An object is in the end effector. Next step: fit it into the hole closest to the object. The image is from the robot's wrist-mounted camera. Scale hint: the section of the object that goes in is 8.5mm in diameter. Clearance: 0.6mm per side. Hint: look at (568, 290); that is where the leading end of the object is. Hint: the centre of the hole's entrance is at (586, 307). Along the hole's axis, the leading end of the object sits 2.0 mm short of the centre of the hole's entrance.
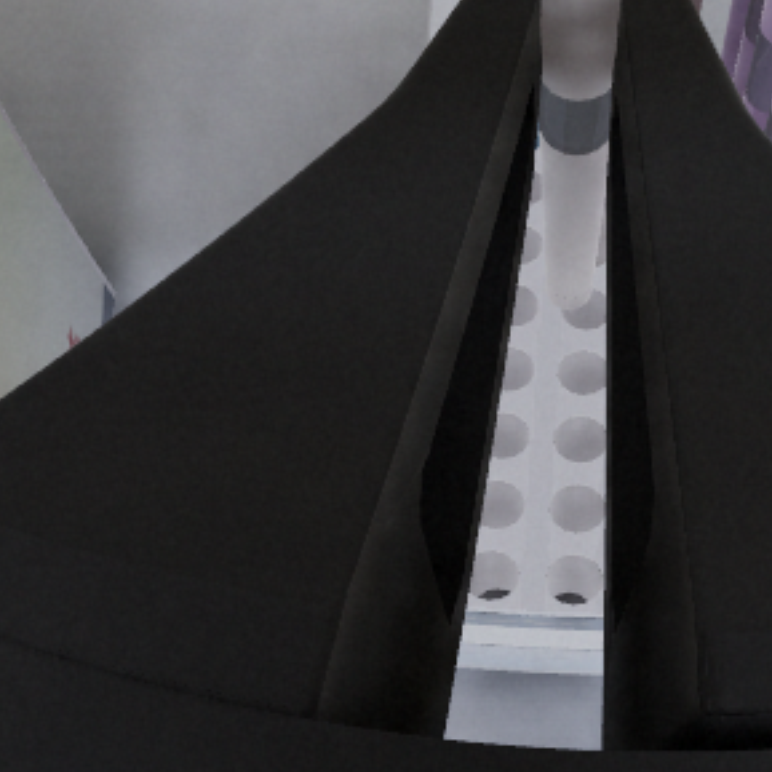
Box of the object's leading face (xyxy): [546, 269, 591, 311]
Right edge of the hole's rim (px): (612, 309)
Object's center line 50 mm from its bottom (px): (572, 225)
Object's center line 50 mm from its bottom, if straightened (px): (575, 162)
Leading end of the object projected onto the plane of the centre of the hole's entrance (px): (568, 294)

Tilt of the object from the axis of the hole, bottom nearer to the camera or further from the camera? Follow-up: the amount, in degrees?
Further, 13°

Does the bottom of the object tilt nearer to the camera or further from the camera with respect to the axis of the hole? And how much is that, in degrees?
Further, 13°

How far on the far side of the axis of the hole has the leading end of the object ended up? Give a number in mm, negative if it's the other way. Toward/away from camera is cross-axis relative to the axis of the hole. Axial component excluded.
2.7

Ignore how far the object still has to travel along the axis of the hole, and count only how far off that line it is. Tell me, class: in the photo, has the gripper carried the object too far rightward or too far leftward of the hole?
It has carried it too far leftward.
